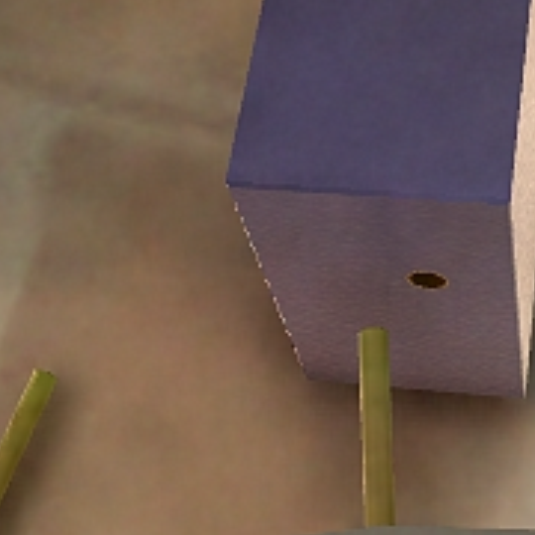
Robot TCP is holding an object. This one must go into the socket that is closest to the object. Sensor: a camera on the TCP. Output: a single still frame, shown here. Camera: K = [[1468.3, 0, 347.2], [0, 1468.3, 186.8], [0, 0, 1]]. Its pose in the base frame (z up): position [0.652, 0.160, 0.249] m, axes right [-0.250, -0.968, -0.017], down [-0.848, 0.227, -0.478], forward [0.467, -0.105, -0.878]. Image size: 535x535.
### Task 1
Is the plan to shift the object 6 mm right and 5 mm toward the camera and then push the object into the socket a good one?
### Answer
No. Swing the object's tail end 9° left, pivoting on its leading end. Then make that move, and slide it straight in.
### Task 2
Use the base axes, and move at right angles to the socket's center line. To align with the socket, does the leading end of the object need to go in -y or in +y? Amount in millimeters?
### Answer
-y, 6 mm
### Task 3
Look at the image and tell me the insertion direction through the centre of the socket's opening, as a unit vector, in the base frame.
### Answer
[0.92, -0.38, 0.00]
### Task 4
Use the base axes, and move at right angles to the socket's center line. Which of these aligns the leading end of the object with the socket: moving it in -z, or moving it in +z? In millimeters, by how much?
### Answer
+z, 5 mm
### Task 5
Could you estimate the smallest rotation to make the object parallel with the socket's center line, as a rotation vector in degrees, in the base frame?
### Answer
[0, 0, -9]
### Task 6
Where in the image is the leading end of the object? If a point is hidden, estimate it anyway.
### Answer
(373, 332)
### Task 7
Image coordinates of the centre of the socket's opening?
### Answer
(427, 280)
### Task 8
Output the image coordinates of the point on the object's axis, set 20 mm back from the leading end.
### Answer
(377, 484)
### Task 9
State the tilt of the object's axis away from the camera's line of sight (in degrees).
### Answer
67°
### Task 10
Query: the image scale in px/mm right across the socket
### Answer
7.9
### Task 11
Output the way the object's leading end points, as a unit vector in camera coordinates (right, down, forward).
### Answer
[-0.01, -0.88, 0.47]
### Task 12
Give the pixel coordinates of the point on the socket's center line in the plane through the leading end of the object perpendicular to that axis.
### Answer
(421, 323)
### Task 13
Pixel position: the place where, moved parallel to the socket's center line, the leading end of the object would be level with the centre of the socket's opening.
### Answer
(379, 290)
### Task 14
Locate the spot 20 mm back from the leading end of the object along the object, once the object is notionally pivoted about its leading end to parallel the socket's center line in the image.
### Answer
(351, 482)
